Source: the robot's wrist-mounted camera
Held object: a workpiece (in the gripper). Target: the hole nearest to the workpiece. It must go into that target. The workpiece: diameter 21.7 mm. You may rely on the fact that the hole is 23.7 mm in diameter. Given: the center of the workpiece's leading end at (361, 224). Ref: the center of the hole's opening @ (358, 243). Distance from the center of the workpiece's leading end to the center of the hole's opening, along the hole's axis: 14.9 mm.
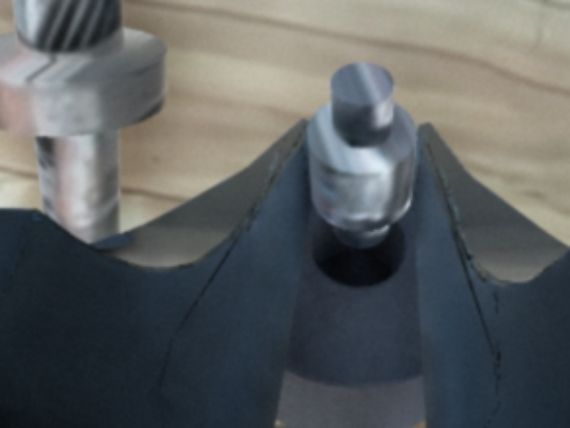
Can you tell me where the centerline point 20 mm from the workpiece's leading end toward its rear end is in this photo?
(361, 165)
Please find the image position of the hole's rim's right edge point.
(406, 248)
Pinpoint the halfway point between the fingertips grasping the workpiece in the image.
(364, 115)
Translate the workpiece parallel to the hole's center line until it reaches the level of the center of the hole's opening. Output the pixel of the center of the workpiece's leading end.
(357, 260)
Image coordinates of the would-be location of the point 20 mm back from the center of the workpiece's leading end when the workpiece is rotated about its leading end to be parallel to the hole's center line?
(367, 169)
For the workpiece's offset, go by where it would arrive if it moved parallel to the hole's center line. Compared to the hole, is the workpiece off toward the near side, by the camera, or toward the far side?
Toward the near side, 5 mm.
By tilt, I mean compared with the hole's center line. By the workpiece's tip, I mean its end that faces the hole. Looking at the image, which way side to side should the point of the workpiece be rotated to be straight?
Left
